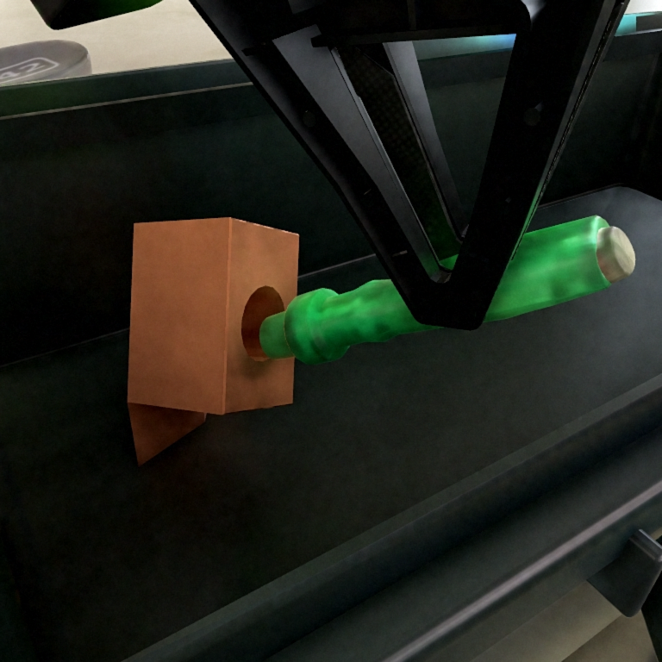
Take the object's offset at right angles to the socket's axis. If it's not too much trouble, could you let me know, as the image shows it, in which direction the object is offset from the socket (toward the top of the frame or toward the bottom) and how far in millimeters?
Toward the bottom of the frame, 4 mm

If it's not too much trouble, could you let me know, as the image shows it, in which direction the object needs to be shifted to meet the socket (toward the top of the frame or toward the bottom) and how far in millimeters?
Toward the top of the frame, 4 mm

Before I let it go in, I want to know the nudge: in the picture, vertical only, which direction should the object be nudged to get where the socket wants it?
Up

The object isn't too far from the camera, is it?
Yes, it is.

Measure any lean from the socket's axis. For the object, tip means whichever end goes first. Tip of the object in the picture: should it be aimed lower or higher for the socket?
higher

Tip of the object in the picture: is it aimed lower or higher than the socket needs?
lower

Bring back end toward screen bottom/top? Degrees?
Toward screen bottom, 14°

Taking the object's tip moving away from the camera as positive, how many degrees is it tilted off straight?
9°
